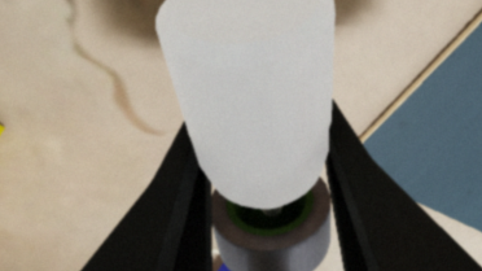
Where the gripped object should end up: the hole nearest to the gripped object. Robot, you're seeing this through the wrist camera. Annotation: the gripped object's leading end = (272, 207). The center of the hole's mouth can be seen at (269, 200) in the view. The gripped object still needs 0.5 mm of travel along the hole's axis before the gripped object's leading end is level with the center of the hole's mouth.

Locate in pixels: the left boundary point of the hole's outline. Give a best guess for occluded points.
(233, 204)
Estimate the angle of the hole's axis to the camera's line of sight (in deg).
42 degrees
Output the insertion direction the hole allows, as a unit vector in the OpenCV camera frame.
[0.07, 0.76, 0.65]
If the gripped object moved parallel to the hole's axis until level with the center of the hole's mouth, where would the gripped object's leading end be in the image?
(272, 208)
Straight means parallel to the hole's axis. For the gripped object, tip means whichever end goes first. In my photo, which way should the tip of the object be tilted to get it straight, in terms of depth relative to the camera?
Toward the camera
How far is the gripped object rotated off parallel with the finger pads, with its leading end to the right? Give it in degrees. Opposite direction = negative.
-1
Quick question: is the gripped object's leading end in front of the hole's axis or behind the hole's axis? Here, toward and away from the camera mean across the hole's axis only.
in front
